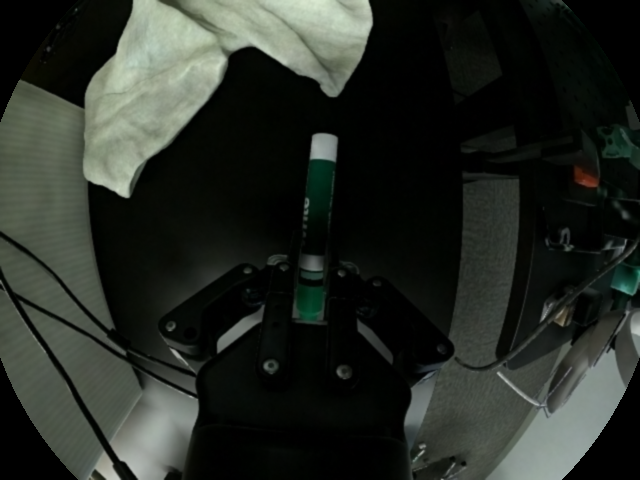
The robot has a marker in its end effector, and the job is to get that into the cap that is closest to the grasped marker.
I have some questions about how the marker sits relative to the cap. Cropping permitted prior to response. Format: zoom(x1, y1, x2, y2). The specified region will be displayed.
zoom(250, 200, 360, 310)
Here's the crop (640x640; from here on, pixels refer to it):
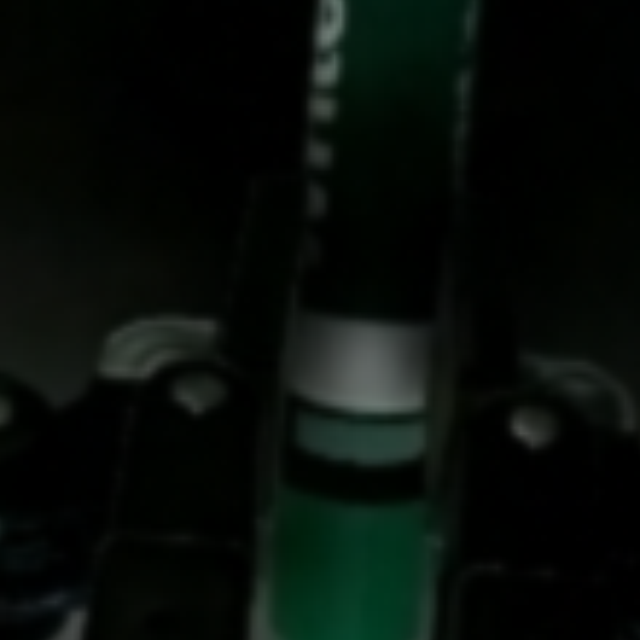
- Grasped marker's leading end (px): (355, 470)
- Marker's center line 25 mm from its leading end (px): (374, 273)
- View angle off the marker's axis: 72 degrees
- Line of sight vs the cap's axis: 71 degrees
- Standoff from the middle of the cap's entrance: 1.2 mm
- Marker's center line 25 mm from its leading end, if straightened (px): (371, 273)
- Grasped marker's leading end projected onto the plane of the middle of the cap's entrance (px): (354, 479)

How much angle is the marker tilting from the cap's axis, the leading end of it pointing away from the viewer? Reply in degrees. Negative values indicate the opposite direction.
0

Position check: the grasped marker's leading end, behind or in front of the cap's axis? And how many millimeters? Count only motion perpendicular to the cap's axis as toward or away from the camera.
Can't tell exactly from this view: somewhere between 8.0 mm in front and 2.0 mm behind. I'd look again from closer, or from another side.
